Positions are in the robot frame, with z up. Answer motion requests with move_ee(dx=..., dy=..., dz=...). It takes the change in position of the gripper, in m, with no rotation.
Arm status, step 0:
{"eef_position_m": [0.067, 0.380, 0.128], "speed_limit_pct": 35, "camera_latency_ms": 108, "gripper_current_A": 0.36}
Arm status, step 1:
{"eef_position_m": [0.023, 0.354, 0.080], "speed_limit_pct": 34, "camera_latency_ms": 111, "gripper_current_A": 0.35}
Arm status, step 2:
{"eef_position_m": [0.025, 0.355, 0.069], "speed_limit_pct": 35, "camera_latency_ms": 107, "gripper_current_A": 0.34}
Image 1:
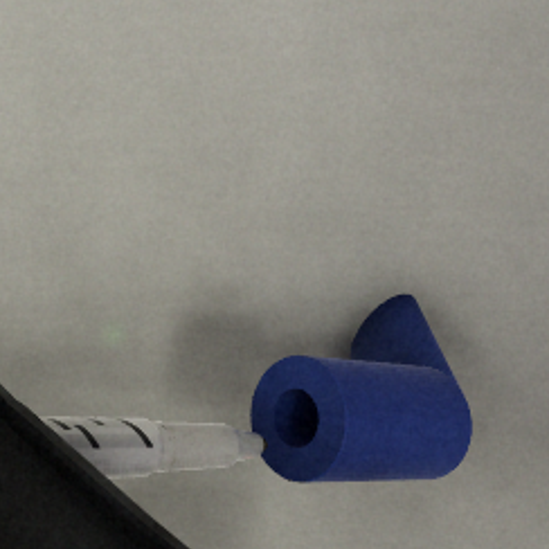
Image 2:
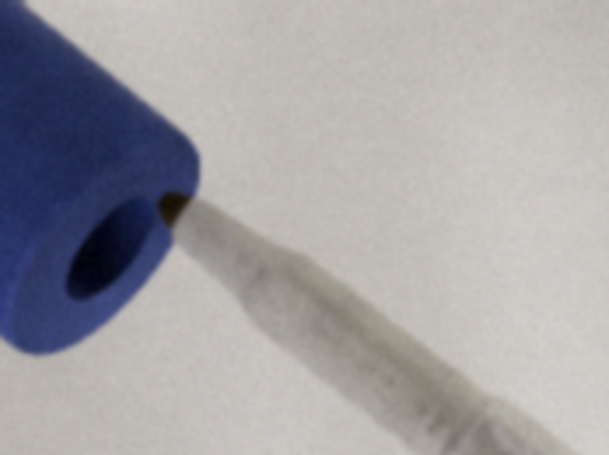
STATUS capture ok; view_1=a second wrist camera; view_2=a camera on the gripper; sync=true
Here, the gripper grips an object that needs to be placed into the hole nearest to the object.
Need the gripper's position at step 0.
[0.067, 0.380, 0.128]
